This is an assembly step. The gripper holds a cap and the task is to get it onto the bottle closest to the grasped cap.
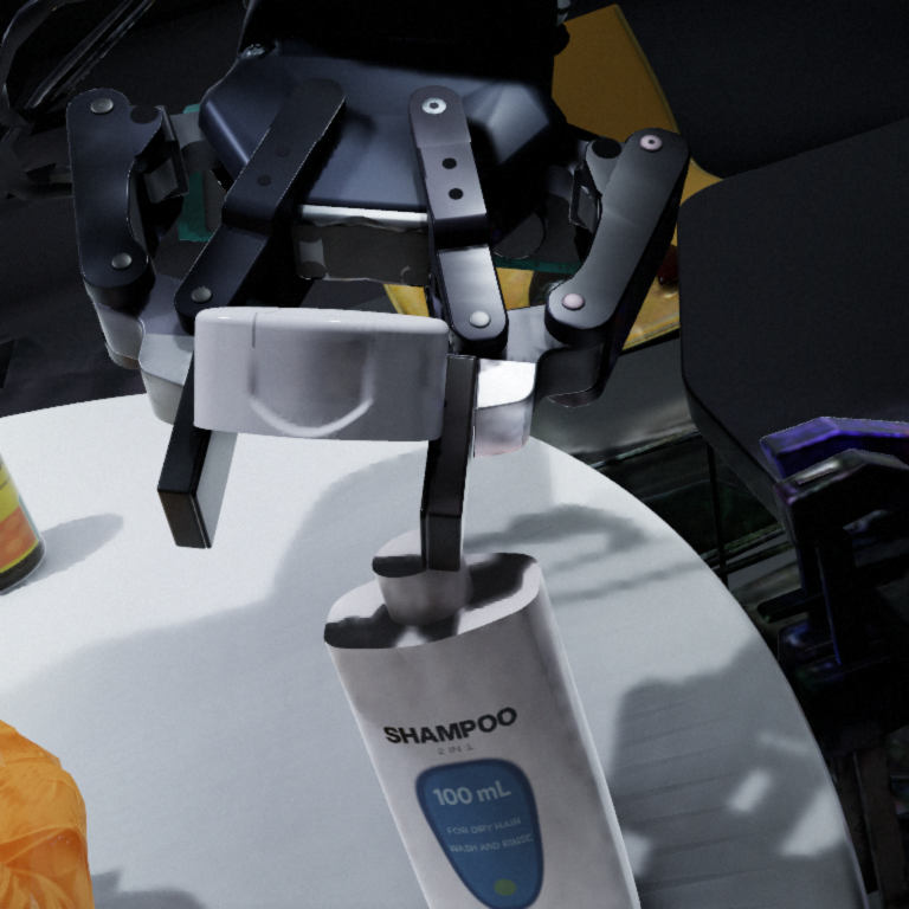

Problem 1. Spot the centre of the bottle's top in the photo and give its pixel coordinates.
(414,551)

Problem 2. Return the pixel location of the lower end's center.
(320,428)

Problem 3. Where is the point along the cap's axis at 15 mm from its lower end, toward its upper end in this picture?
(322,348)

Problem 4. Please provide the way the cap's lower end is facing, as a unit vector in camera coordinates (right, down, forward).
[-0.05, 0.99, 0.16]

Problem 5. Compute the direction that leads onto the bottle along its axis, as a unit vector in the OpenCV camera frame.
[0.28, 0.86, 0.42]

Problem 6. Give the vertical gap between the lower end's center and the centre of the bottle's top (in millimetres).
32.6

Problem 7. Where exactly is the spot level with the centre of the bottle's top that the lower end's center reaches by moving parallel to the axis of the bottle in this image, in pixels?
(373,572)

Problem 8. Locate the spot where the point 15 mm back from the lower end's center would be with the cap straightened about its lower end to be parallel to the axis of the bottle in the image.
(293,356)

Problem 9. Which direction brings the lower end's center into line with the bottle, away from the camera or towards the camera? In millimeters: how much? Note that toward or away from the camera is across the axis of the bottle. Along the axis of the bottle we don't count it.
2.5 mm away

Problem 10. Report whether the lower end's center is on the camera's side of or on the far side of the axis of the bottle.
camera's side

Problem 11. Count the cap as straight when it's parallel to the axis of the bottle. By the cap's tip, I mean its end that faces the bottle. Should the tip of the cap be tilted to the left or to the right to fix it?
The tip should be tilted to the right.

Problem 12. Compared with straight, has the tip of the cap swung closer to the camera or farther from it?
closer

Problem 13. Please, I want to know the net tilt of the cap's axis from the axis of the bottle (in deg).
25
